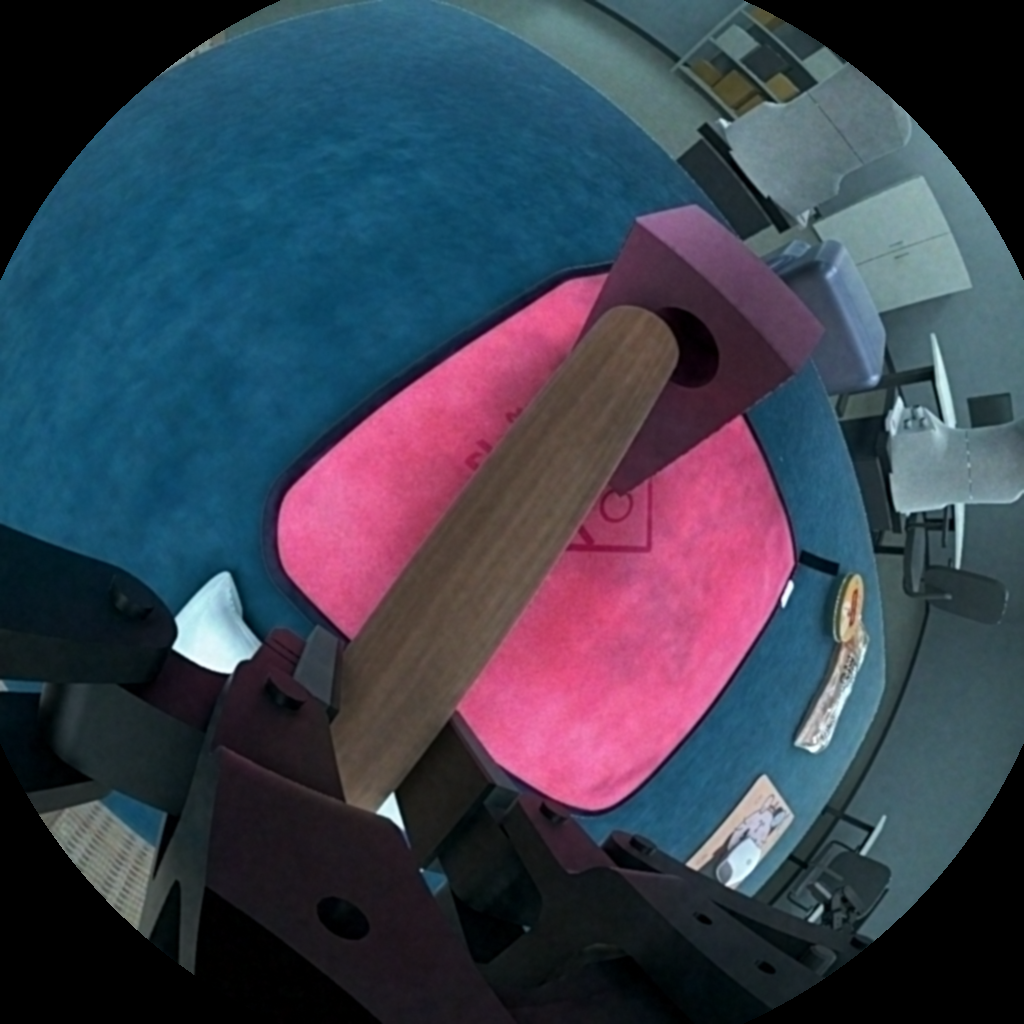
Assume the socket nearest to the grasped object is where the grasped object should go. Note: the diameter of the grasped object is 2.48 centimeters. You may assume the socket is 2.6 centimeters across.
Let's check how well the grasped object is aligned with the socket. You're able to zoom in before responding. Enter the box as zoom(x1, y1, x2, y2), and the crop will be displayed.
zoom(300, 100, 860, 660)
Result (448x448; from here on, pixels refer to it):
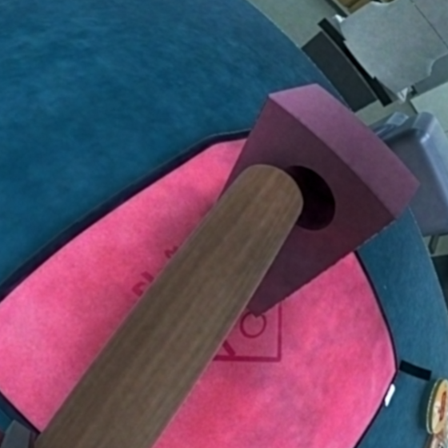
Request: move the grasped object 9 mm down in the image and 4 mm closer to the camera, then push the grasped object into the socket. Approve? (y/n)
No. Swing the grasped object's rear end 14.2° up in the image, pivoting on its leading end. Then make that move, and slide it straight in.
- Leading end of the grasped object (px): (272, 191)
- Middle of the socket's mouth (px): (303, 198)
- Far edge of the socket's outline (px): (282, 212)
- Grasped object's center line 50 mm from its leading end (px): (199, 295)
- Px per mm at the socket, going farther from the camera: 2.0
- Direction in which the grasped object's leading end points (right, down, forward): [0.56, -0.79, 0.26]
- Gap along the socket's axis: 7 mm
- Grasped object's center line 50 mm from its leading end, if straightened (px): (166, 264)
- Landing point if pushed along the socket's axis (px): (282, 184)
